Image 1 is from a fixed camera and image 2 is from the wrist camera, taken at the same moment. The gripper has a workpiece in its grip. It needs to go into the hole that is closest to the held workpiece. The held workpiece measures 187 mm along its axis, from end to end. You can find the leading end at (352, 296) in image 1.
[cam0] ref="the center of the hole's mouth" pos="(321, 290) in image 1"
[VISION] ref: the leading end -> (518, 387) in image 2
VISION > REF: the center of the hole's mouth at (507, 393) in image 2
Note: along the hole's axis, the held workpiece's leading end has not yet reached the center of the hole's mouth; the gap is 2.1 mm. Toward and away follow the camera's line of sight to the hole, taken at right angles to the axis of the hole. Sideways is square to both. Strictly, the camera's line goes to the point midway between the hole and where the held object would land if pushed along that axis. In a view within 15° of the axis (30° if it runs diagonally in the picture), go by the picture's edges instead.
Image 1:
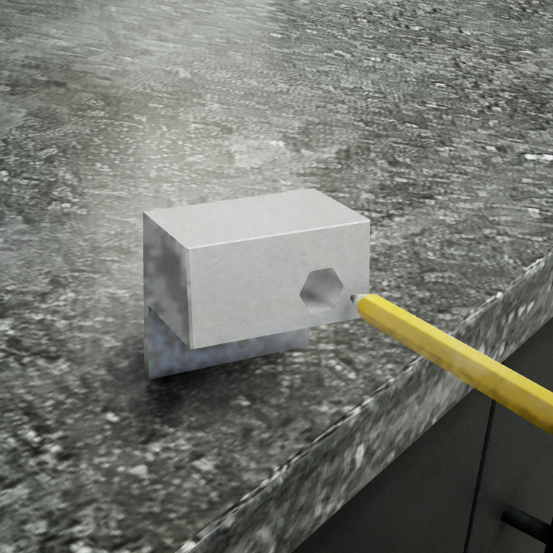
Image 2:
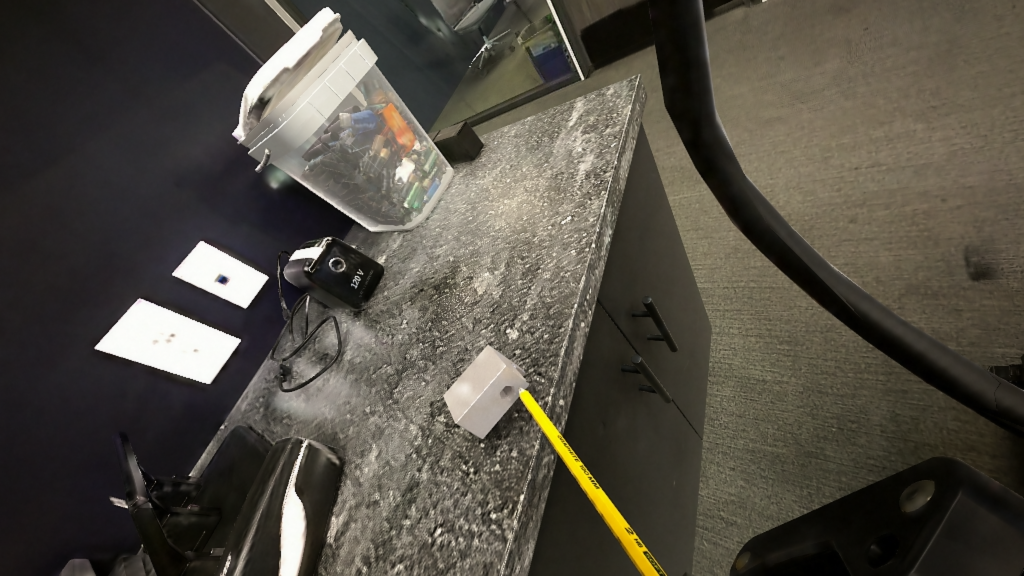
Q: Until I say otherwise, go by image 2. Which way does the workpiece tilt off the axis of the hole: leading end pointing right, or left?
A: Right

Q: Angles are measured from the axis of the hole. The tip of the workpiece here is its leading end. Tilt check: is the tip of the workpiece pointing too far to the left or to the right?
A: right

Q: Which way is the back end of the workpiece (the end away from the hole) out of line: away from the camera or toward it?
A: Toward it

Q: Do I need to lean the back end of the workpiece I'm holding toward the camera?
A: No.
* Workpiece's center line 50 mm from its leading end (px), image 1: (443, 350)
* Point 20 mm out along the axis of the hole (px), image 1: (355, 315)
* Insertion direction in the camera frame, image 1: [-0.40, -0.31, 0.86]
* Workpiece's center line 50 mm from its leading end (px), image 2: (548, 429)
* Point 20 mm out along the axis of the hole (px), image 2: (519, 408)
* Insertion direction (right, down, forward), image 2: [-0.41, -0.27, 0.87]
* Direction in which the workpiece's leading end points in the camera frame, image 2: [-0.34, -0.24, 0.91]
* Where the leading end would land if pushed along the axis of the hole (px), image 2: (517, 386)
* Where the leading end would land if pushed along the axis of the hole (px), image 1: (349, 294)

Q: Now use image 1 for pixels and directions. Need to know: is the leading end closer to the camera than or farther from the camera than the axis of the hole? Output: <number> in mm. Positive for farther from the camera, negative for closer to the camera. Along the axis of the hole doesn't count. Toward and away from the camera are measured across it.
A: 8.1

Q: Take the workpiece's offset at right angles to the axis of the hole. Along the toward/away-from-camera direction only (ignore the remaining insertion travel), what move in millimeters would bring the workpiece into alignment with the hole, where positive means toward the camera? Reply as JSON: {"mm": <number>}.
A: {"mm": 8.1}
